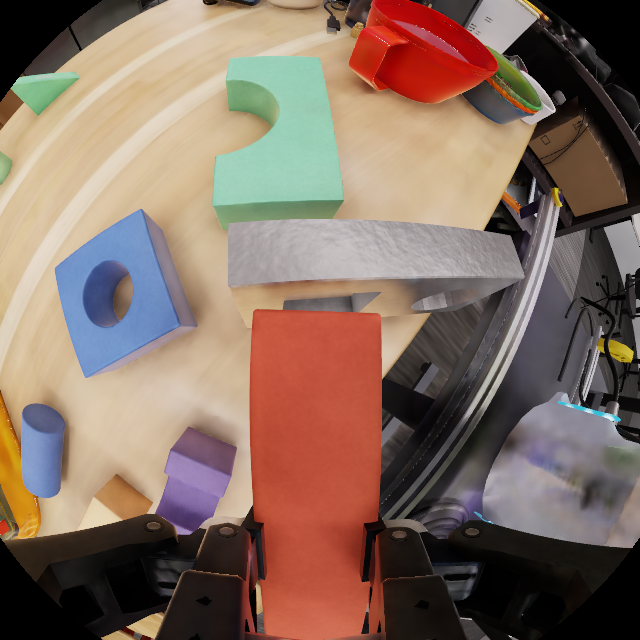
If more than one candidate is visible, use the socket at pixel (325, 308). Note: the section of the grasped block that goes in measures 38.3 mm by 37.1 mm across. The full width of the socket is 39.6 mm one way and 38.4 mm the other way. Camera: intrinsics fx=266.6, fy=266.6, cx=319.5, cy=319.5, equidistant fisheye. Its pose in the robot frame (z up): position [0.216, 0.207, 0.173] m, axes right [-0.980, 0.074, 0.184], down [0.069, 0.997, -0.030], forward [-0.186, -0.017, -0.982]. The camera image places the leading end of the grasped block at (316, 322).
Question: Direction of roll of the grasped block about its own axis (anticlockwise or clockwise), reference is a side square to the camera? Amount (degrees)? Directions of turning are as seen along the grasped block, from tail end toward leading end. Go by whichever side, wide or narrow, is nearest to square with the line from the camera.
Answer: 0 deg
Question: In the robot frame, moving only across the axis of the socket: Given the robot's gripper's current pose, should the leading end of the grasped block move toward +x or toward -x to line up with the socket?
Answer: -x
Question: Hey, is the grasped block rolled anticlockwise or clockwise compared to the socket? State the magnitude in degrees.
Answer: Anticlockwise, 8 deg
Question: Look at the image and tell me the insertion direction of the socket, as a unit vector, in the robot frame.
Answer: [0.01, -0.98, -0.20]
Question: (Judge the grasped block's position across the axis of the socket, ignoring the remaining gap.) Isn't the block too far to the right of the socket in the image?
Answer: No
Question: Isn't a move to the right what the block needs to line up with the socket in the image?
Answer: Yes
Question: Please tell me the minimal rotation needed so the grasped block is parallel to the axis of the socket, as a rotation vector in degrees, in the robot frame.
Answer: [2, -2, 8]
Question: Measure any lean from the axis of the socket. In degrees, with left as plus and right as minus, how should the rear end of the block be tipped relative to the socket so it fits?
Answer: -8°
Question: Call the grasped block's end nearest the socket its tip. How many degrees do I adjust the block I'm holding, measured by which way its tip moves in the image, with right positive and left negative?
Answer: -8°
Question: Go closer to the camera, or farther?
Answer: Farther.
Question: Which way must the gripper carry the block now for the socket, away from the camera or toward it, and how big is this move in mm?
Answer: Away from the camera, 23.0 mm.
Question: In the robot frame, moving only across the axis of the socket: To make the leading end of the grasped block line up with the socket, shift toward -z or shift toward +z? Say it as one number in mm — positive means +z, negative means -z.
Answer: -21.2
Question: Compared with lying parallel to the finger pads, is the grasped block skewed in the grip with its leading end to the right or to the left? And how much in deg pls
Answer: 0 deg
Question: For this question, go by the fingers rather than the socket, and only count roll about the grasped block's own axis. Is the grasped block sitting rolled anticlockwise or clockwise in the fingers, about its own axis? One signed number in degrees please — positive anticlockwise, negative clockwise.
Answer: -1
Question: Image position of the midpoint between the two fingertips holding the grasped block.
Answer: (313, 507)
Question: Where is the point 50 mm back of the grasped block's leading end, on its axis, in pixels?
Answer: (313, 465)
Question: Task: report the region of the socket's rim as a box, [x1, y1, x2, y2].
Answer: [280, 291, 382, 322]
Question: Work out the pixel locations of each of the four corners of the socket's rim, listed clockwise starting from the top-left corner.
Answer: (283, 297), (382, 291), (354, 316), (280, 322)
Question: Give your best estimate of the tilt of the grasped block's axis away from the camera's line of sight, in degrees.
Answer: 79 deg
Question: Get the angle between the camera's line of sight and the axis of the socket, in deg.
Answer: 75 deg
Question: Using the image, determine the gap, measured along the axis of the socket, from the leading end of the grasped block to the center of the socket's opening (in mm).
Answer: 10.7 mm
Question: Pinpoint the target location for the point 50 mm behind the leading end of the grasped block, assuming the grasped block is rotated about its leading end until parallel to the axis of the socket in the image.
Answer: (333, 464)
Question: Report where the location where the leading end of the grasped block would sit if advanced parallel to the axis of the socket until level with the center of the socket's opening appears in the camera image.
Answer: (312, 293)
